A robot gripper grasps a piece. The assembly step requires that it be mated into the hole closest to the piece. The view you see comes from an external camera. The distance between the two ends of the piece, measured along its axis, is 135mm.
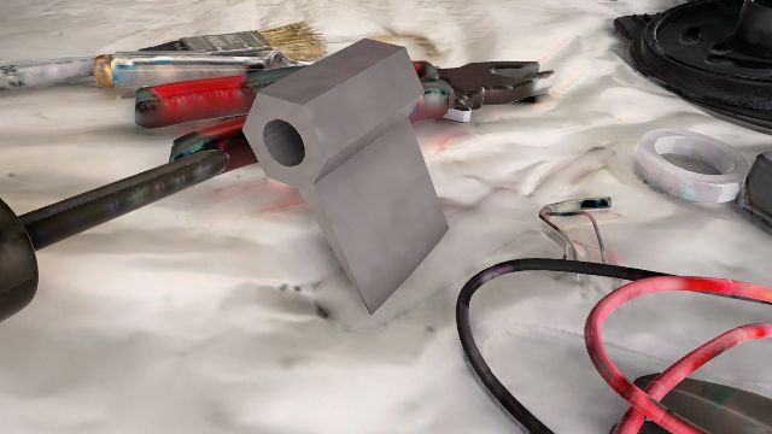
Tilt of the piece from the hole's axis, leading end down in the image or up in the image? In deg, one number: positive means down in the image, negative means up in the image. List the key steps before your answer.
Leading end at (227, 156)
30 mm back along its center line: (110, 201)
If it were straight, that would be at (109, 224)
The difference has a component of 19.3 px up in the image
At about 5.79 px/mm, that's 19.3 / 5.79 = 3.3 mm
Its rear end leans asin(3.3 / 30) = 6° that way, so its leading end points down in the image
Answer: +6
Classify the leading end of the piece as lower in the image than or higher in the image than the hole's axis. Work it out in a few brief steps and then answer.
Leading end at (227, 156), hole at (283, 143)
Gap along the axis ≈ 15.9 mm
Pushed straight in, it lands at (275, 128)
Its miss has a component of 16.8 px up in the image
Scale that way ≈ 4.38 px/mm
Offset = 16.8 / 4.38 = 3.8 mm
Answer: Higher
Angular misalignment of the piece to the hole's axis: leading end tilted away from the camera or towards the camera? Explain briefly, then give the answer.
If it were straight, the piece would be seen about 53° from end-on
It's seen about 45° from end-on
Its rear end leans 53 - 45 = 8° towards the camera, so its leading end points away from the camera
Answer: Away
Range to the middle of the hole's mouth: 14.9 cm
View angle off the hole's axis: 48°
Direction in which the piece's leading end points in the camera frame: [0.47, -0.34, 0.82]
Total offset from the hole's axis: 3.8 mm
